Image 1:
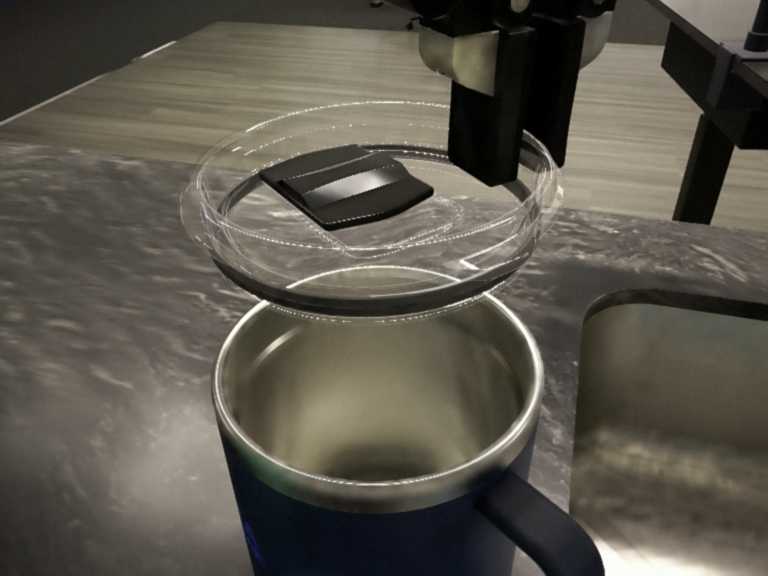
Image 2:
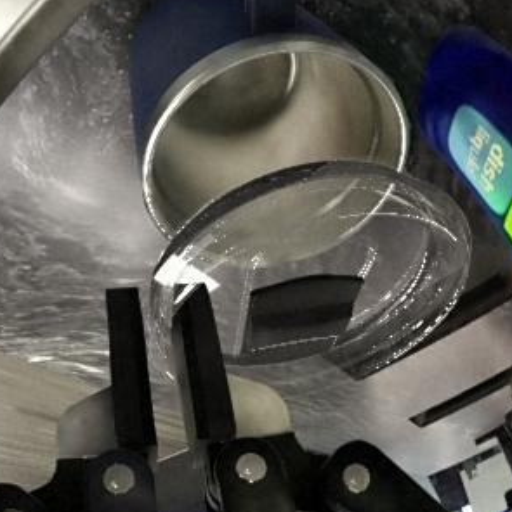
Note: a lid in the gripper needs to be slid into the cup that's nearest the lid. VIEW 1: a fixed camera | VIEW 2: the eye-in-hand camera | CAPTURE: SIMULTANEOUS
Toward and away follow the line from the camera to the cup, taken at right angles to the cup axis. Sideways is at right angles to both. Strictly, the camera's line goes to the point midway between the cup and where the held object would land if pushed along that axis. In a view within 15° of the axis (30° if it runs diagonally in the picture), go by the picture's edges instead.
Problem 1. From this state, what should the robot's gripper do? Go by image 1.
Move the lid 9 mm nearer to the camera. Then slide it straight in.
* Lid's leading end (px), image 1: (374, 229)
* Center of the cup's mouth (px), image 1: (377, 353)
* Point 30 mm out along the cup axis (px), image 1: (374, 261)
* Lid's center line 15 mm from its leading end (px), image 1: (371, 174)
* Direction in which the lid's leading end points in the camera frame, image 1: [0.04, 0.82, 0.57]
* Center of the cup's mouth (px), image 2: (284, 176)
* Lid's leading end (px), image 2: (298, 274)
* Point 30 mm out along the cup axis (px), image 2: (317, 243)
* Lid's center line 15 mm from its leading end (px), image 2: (315, 319)
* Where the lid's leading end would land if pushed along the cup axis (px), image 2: (266, 196)
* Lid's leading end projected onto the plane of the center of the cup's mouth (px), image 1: (377, 331)
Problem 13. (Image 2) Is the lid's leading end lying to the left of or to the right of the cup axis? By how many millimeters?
Left, 8 mm
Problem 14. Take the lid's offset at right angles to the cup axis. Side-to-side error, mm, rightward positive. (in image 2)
-8 mm
